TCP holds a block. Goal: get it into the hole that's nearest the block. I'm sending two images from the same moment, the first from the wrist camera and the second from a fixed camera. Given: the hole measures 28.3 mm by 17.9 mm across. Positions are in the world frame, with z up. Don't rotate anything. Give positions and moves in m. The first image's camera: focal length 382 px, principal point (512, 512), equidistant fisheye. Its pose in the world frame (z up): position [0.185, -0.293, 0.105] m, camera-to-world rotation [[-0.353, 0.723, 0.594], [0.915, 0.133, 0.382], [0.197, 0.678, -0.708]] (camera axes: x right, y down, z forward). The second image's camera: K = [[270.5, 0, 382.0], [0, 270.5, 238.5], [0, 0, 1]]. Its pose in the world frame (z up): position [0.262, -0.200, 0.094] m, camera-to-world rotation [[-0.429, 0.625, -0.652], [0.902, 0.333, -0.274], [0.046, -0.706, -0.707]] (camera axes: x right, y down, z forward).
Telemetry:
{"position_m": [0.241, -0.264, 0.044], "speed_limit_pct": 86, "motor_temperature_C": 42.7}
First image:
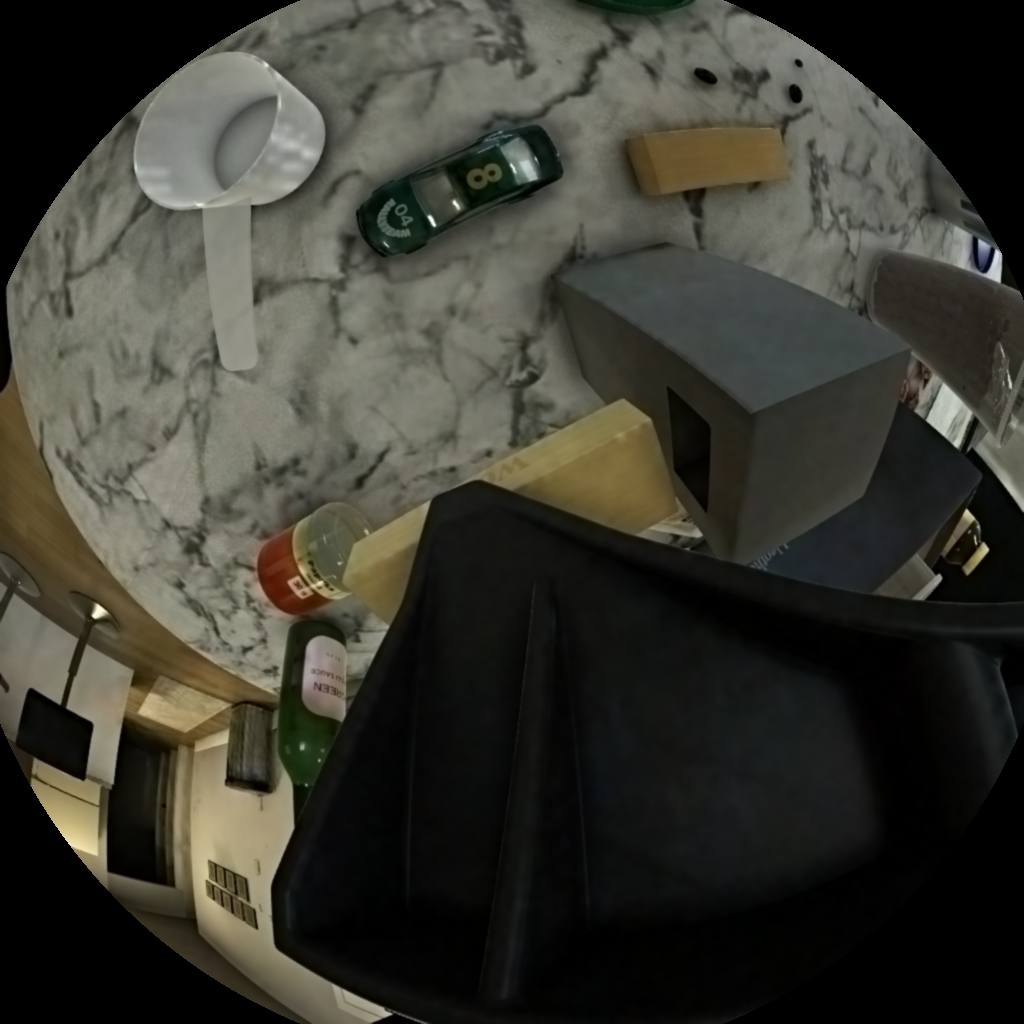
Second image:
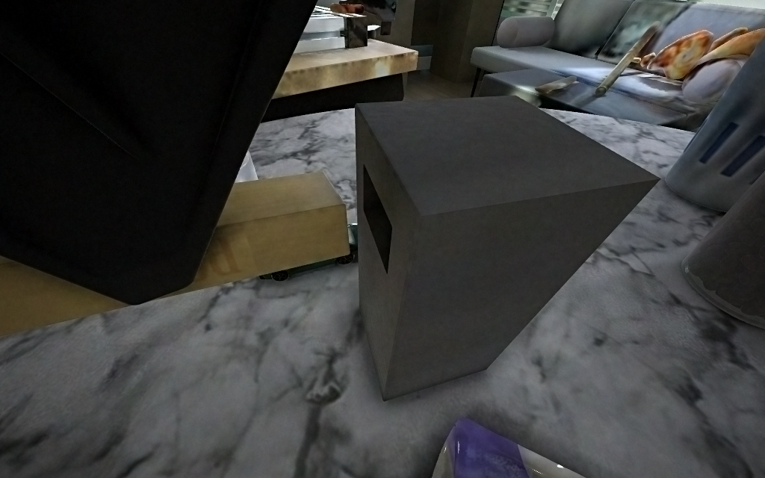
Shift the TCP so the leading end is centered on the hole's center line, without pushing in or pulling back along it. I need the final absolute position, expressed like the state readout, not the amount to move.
[0.244, -0.261, 0.043]
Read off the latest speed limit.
86%
